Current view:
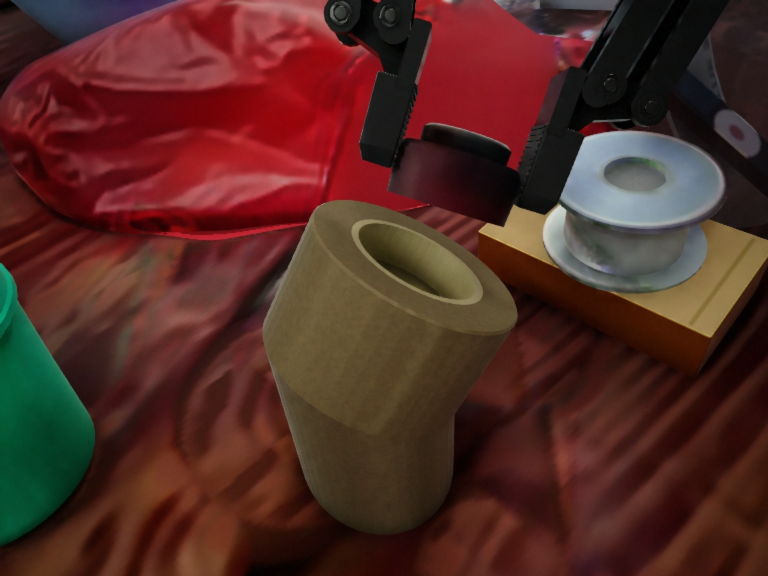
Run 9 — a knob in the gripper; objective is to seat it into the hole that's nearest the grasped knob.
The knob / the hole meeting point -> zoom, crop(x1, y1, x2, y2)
crop(270, 90, 500, 320)
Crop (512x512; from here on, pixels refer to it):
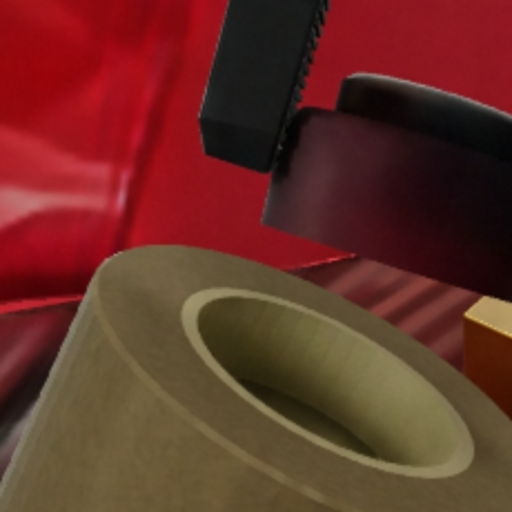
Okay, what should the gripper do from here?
Swing the knob's tail end 11 deg right and 15 deg to the near side, pivoting on its leading end. Move the knob 4.7 mm to the near side. Then push it straight in.
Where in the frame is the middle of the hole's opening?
(330, 377)
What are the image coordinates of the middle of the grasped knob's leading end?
(389, 264)
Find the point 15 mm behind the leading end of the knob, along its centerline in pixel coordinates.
(434, 124)
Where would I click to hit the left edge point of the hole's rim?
(202, 305)
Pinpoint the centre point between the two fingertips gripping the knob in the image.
(404, 217)
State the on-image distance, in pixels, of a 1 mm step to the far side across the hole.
3.4
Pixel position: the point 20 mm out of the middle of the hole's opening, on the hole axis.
(421, 213)
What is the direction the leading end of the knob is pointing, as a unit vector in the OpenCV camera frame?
[-0.29, 0.94, 0.17]
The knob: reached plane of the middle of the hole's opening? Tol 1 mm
no
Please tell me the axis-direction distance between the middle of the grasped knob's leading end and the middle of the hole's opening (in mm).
12.5 mm
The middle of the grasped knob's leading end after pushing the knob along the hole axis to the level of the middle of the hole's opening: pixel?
(335, 361)
